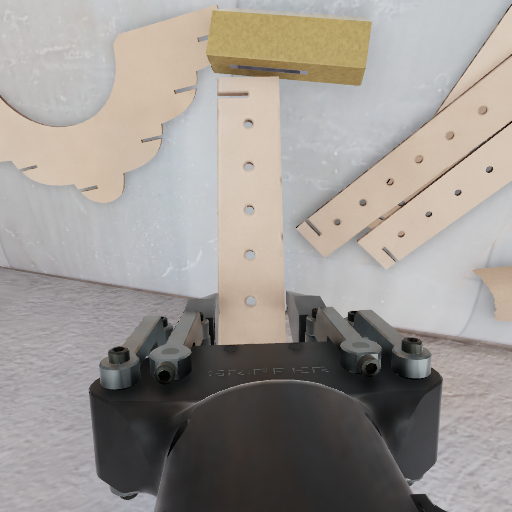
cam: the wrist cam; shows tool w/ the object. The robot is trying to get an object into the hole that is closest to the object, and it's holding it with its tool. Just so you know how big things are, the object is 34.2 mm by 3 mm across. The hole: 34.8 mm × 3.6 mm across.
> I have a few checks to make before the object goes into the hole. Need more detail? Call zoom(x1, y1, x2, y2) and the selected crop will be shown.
zoom(150, 30, 410, 290)
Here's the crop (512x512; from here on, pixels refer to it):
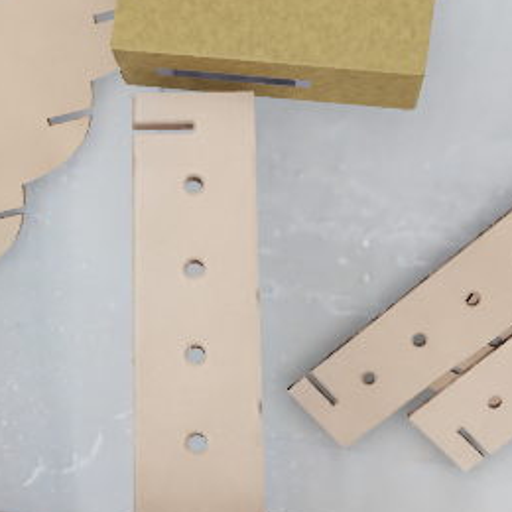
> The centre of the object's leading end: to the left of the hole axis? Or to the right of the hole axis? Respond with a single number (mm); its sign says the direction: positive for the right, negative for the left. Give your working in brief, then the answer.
Leading end at (192, 95), hole at (233, 77)
Gap along the axis ≈ 4.7 mm
Pushed straight in, it lands at (195, 79)
Its miss has a component of 37.2 px to the left
Scale that way ≈ 3.57 px/mm
Offset = 37.2 / 3.57 = 10.4 mm
Answer: -10.4
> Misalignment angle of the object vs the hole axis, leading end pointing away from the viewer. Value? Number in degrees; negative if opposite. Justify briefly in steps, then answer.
If it were straight, the object would be seen about 65° from end-on
It's seen about 60° from end-on
Its tail end leans 65 - 60 = 5° toward the viewer, so its leading end points away from the viewer
Answer: 5
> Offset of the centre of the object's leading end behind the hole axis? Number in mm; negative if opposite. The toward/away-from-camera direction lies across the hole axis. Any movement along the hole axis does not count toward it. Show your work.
Leading end at (192, 95), hole at (233, 77)
Gap along the axis ≈ 4.7 mm
Pushed straight in, it lands at (195, 79)
Its miss has a component of 7.8 px away from the viewer
Scale that way ≈ 1.67 px/mm
Offset = 7.8 / 1.67 = 4.7 mm
Answer: 4.7
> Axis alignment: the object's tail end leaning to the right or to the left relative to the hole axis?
right
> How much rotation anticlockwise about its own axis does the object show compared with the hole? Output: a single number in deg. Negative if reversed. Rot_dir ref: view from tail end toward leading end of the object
-6
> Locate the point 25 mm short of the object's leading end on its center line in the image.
(194, 179)
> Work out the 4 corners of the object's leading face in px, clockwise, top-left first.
(131, 93), (253, 91), (253, 97), (132, 99)
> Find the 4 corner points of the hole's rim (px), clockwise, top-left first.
(170, 69), (295, 80), (295, 86), (172, 75)
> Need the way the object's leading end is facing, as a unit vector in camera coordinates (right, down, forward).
[-0.02, -0.99, 0.15]
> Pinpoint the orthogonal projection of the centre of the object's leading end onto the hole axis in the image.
(230, 94)
